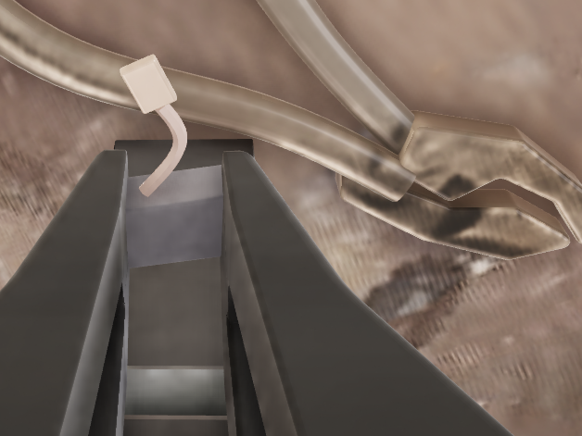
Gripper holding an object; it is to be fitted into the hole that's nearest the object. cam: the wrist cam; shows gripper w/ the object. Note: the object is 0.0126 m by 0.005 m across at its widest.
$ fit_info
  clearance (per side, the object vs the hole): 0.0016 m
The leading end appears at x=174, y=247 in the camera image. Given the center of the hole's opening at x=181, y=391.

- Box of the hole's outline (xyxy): [115, 369, 246, 415]
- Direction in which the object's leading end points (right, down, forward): [0.04, 0.81, 0.58]

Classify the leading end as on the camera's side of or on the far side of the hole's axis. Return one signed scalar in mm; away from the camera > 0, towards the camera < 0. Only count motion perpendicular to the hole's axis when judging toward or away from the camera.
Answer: -0.3

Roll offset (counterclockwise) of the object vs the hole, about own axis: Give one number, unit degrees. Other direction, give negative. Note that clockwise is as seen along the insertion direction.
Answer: 10

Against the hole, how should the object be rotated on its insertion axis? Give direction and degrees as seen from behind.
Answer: Clockwise 10°
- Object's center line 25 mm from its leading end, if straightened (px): x=168, y=49
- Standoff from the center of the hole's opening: 21.0 mm

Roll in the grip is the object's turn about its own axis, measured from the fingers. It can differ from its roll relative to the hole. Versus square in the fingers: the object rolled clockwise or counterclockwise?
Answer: Counterclockwise
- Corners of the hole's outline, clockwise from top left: x=120, y=369, x=243, y=369, x=246, y=415, x=115, y=414

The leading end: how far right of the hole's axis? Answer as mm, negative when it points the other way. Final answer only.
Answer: -0.3

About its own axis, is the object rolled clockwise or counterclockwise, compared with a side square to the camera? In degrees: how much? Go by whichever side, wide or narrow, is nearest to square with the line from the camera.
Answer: Counterclockwise, 7°
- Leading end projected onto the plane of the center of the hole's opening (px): x=179, y=393

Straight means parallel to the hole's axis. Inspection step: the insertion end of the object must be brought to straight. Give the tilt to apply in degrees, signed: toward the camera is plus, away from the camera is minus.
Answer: 17°

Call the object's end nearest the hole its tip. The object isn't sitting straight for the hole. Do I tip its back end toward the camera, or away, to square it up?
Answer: Away
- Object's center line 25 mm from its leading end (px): x=167, y=84
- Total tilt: 17°
